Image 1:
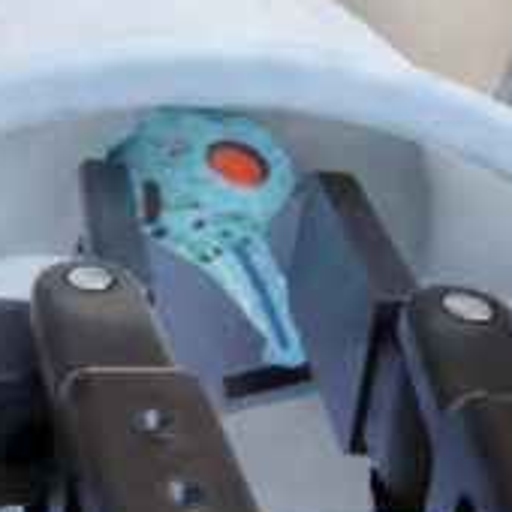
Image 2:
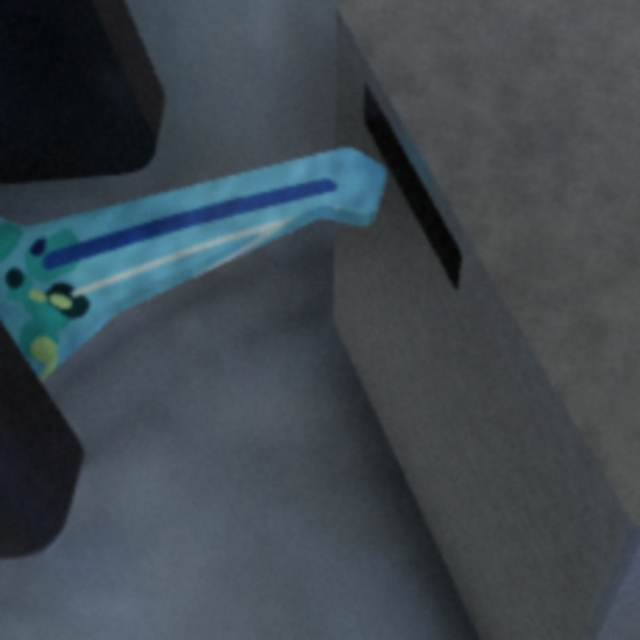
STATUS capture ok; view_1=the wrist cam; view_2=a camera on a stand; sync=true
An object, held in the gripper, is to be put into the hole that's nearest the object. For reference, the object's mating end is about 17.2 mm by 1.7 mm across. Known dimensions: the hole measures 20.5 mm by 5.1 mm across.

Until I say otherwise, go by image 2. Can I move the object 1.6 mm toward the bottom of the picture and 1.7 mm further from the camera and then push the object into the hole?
No. That move goes the wrong way. Tilt the object's tail end 2° toward the top of the picture and 7° further from the camera, pivoting on its leading end. Shift the object 1.6 mm toward the bottom of the picture and 1.7 mm nearer to the camera. Then slide it straight in.
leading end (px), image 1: (299, 363)
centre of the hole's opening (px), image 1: (287, 374)
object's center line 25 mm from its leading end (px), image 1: (239, 258)
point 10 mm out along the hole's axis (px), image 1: (270, 329)
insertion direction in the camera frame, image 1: [0.36, 0.79, 0.49]
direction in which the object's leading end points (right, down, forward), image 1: [0.46, 0.71, 0.53]
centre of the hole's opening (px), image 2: (409, 182)
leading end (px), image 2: (383, 170)
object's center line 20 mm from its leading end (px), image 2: (159, 242)
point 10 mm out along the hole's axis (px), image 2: (296, 214)
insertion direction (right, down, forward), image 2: [0.91, -0.27, 0.30]
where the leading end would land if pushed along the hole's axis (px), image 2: (398, 165)
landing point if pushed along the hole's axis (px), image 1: (301, 369)
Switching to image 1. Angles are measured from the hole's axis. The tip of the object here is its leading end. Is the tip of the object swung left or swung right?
It's swung right.
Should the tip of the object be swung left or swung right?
It should be swung left.
